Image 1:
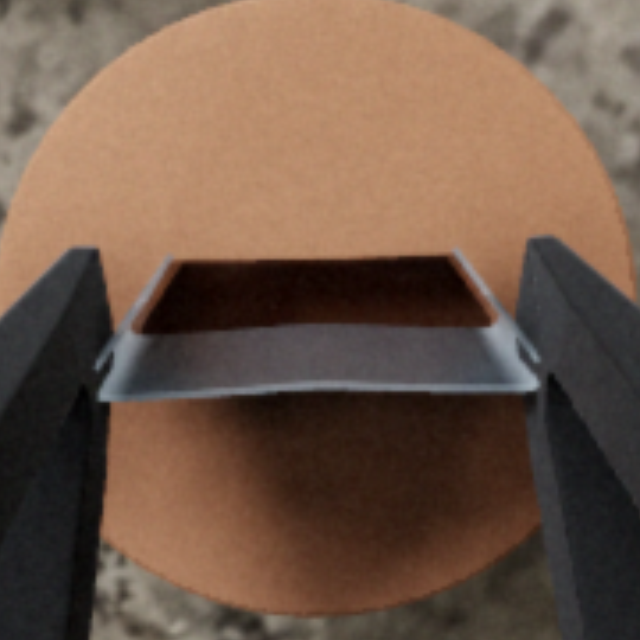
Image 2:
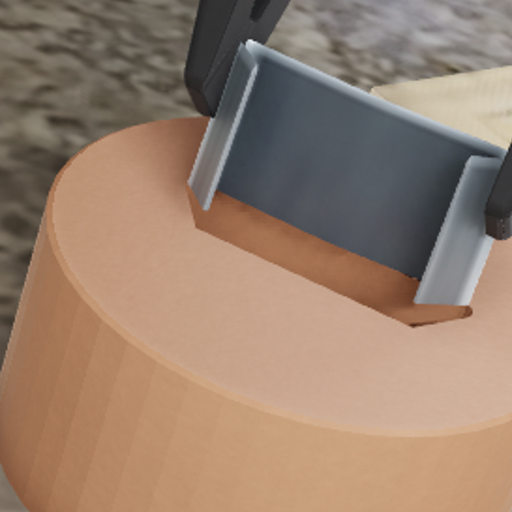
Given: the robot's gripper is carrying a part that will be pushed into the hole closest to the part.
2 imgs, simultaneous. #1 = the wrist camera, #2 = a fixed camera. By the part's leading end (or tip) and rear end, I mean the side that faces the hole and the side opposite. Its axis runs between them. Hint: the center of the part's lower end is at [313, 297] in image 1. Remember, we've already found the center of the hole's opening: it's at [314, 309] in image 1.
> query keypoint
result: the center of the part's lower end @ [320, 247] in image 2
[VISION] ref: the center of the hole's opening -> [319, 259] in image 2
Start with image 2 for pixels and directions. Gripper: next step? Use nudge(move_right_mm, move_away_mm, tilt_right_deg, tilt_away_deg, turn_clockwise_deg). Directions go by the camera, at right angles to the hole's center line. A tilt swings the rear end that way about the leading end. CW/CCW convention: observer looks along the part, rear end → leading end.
nudge(0.4, 1.7, -2, -12, 0)
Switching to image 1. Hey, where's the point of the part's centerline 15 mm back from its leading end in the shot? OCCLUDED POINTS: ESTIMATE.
[315, 330]
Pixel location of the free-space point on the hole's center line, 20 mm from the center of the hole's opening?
[312, 320]
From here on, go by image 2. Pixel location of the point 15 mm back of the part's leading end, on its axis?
[354, 156]
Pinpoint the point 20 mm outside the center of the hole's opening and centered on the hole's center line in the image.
[357, 148]
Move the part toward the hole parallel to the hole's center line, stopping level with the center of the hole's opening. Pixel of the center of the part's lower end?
[315, 264]
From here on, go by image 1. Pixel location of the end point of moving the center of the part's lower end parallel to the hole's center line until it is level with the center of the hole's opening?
[314, 295]
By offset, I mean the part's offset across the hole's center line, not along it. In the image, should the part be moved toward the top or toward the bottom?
Bottom
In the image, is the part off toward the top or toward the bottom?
Top
